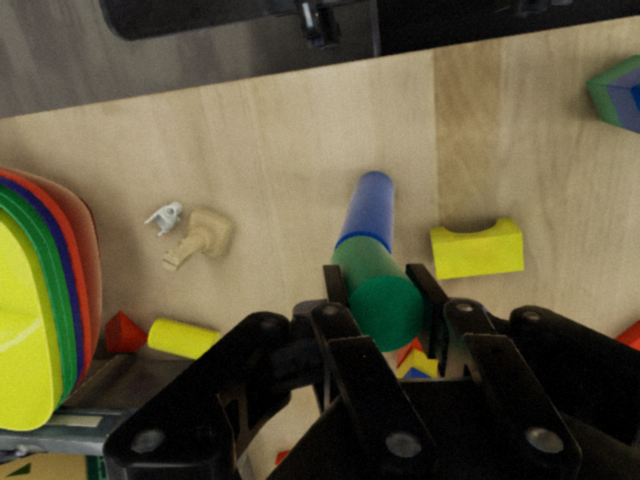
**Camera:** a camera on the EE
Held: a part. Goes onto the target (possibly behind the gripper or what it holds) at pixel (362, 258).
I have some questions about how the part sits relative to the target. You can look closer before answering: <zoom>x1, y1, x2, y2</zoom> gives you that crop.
<zoom>230, 180, 450, 400</zoom>
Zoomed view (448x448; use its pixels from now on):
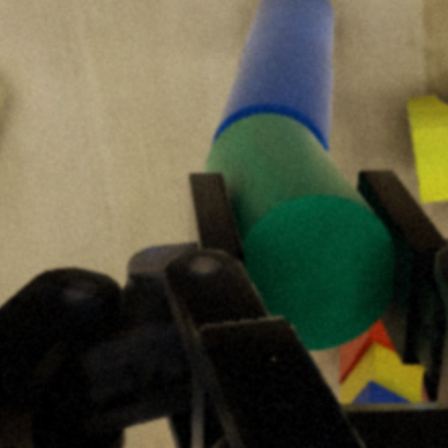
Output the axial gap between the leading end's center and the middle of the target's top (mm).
6.5 mm
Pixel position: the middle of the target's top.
(268, 158)
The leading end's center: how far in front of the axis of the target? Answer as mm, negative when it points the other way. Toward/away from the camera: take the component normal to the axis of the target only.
-0.4
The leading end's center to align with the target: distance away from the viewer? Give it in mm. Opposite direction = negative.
-0.4
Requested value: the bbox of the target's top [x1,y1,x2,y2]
[211, 105, 328, 210]
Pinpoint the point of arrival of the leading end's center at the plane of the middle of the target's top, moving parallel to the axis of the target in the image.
(267, 159)
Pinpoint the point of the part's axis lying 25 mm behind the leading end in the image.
(282, 207)
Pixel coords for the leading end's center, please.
(264, 171)
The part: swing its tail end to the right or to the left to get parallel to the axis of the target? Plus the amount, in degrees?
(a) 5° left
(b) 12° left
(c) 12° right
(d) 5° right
b
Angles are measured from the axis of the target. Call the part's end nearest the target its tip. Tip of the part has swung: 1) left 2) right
1
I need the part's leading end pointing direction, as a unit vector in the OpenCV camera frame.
[-0.06, -0.25, 0.97]
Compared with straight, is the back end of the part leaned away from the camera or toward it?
Toward the camera
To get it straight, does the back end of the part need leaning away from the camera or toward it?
Away from the camera
